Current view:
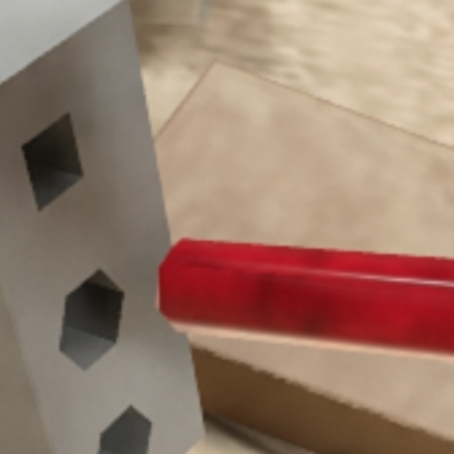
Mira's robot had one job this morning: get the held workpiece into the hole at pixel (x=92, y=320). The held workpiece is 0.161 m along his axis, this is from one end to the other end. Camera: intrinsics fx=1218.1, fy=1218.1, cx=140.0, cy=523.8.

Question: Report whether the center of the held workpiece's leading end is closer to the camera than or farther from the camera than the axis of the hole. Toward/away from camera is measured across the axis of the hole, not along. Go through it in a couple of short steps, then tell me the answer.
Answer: Leading end at (170, 284), hole at (92, 320)
Gap along the axis ≈ 12.0 mm
Pushed straight in, it lands at (85, 259)
Its miss has a component of 23.8 px closer to the camera
Scale that way ≈ 5.46 px/mm
Offset = 23.8 / 5.46 = 4.4 mm
Answer: Closer
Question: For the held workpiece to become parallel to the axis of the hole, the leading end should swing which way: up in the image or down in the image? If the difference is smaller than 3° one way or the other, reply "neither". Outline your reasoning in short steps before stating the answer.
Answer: Leading end at (170, 284)
20 mm back along its center line: (352, 301)
If it were straight, that would be at (332, 333)
The difference has a component of 37.2 px up in the image
At about 10.36 px/mm, that's 37.2 / 10.36 = 3.6 mm
Its tail end leans asin(3.6 / 20) = 10° that way, so its leading end points down in the image
Answer: Up
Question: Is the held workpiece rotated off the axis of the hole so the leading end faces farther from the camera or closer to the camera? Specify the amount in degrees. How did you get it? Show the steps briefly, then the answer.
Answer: If it were straight, the held workpiece would be seen about 55° from end-on
It's seen about 65° from end-on
Its tail end leans 65 - 55 = 10° farther from the camera, so its leading end points closer to the camera
Answer: Closer, 10°
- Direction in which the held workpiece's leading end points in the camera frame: [-0.89, -0.17, 0.42]
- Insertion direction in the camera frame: [-0.78, -0.34, 0.53]
